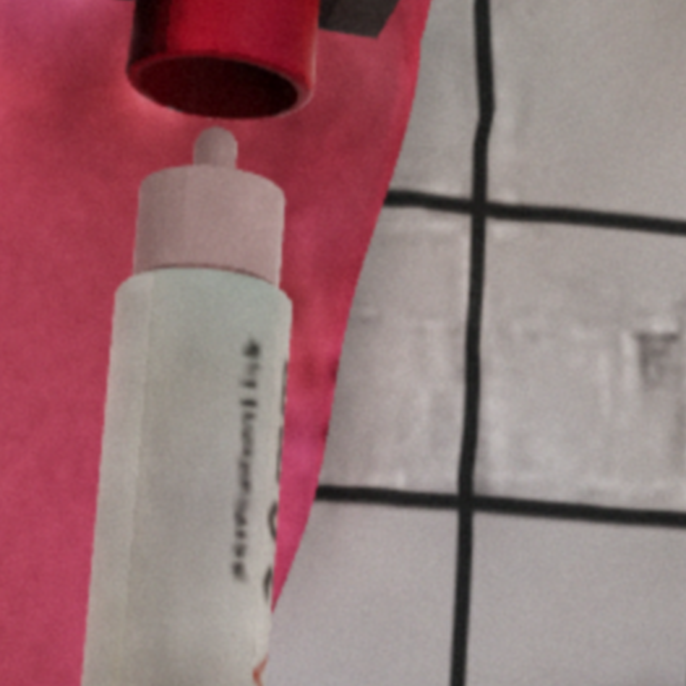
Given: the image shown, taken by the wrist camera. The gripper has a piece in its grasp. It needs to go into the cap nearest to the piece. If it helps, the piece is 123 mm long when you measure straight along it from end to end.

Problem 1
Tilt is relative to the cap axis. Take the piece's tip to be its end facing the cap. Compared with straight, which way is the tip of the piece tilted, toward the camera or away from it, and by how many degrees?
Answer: Away from the camera, 4°
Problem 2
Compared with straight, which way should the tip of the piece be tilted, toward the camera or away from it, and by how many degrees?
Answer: Toward the camera, 4°
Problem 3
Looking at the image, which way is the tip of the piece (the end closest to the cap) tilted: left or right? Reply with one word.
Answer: left
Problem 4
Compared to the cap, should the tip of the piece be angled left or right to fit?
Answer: Right.
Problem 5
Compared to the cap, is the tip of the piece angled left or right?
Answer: Left.
